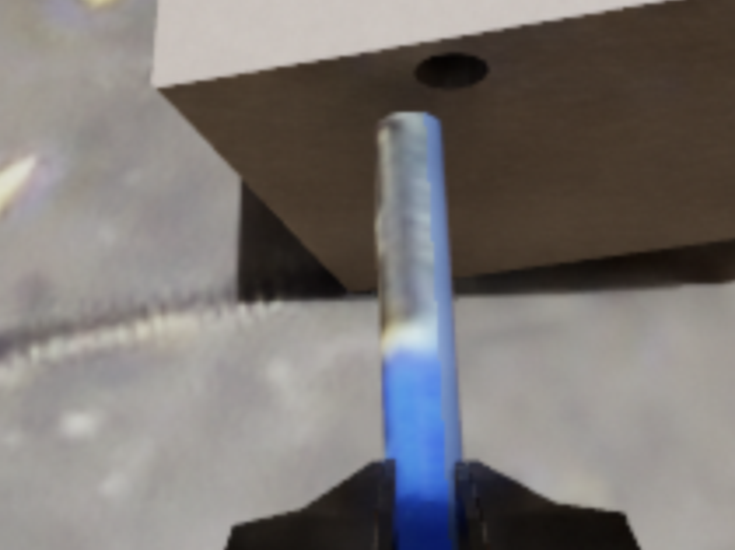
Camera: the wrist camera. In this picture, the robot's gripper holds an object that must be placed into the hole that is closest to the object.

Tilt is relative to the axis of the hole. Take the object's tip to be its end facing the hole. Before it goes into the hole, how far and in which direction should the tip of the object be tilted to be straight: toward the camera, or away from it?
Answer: 3.2° toward the camera
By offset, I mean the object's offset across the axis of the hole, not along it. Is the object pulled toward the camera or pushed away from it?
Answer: pushed
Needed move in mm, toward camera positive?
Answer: 4.6 mm
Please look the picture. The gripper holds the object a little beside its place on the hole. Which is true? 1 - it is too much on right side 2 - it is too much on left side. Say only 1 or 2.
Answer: 2
